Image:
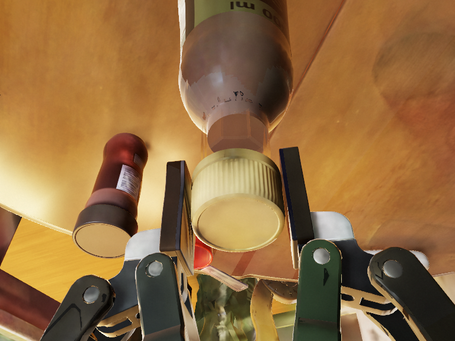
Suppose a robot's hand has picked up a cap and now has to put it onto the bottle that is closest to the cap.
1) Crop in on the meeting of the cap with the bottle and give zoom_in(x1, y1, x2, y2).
zoom_in(150, 110, 310, 270)
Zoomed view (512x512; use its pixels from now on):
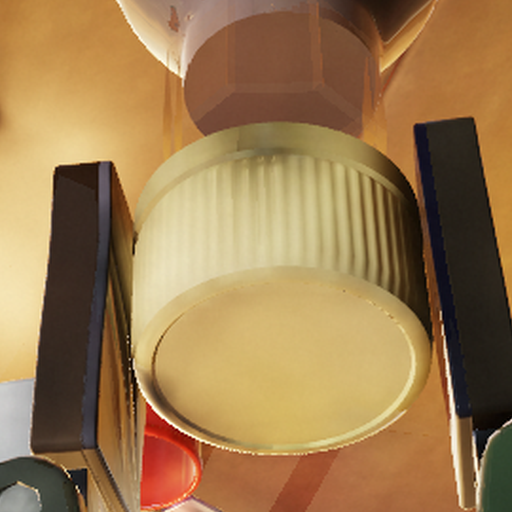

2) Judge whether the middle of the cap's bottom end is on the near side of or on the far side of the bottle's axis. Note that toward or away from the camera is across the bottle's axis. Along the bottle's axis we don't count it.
far side

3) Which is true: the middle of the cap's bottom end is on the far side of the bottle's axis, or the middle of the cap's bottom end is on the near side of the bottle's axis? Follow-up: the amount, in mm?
2.8 mm to the far side

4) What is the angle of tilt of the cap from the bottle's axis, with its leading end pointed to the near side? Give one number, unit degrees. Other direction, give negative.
+1

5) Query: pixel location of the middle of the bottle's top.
(275, 168)

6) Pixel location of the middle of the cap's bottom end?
(276, 230)

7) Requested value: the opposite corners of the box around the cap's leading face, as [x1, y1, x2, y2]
[133, 122, 419, 324]

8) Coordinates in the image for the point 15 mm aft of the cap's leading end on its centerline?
(279, 330)

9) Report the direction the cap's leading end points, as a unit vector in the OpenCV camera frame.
[0.00, -0.70, 0.72]

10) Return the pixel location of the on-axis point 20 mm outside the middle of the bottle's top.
(278, 294)

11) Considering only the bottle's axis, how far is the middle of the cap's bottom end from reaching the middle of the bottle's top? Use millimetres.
7.5 mm

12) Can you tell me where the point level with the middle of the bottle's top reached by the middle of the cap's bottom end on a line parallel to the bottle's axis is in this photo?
(275, 185)

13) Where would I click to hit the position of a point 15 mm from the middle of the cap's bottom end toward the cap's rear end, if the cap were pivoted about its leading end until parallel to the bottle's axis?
(279, 329)

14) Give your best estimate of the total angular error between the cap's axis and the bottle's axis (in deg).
1
